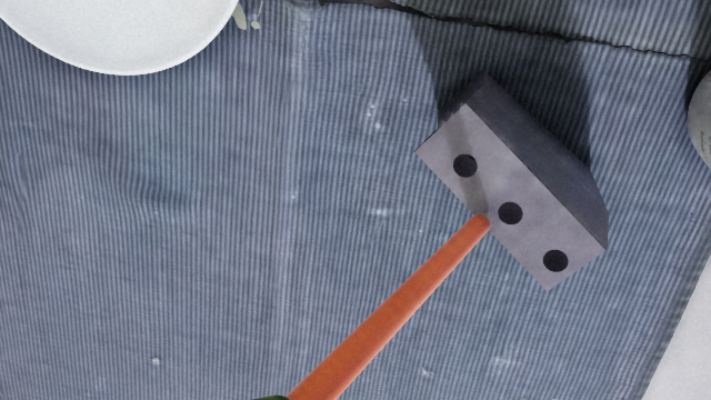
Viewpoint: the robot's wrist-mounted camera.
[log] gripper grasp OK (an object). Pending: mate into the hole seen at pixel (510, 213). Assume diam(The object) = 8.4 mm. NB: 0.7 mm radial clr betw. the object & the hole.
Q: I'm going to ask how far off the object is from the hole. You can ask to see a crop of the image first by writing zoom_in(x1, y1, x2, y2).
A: zoom_in(420, 160, 550, 290)
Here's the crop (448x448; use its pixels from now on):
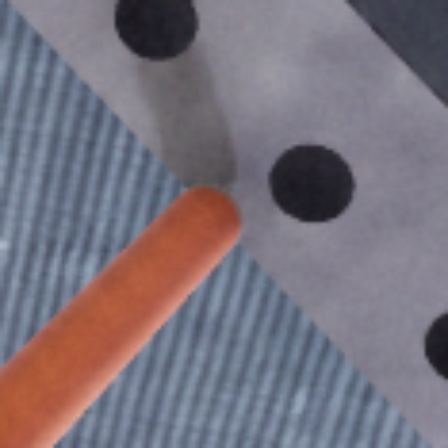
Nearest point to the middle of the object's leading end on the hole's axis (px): (307, 193)
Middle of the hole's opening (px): (311, 183)
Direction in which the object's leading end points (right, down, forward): [0.43, -0.25, 0.87]
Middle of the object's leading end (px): (210, 216)
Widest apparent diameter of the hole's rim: 86 px
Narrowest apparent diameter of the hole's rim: 78 px
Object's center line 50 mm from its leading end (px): (73, 358)
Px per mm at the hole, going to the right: 8.9
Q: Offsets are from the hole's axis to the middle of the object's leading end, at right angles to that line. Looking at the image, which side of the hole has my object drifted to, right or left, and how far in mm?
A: Left, 8.8 mm
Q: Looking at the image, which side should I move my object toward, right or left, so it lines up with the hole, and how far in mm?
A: Right, 8.8 mm
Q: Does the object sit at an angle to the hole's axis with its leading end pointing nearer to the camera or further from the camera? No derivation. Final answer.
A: Further
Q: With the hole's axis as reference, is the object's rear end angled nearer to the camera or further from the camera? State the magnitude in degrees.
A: Nearer, 2 deg
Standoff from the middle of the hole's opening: 3.2 mm
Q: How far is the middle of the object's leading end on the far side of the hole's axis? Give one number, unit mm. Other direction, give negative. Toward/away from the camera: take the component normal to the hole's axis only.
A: 7.8
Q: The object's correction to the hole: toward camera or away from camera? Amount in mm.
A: Toward camera, 7.8 mm.
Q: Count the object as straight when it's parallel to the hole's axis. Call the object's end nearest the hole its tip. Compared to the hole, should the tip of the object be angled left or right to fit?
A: Left.
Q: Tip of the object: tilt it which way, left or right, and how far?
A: 6° to the left
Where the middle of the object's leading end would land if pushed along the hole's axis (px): (215, 207)
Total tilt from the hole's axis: 6 deg
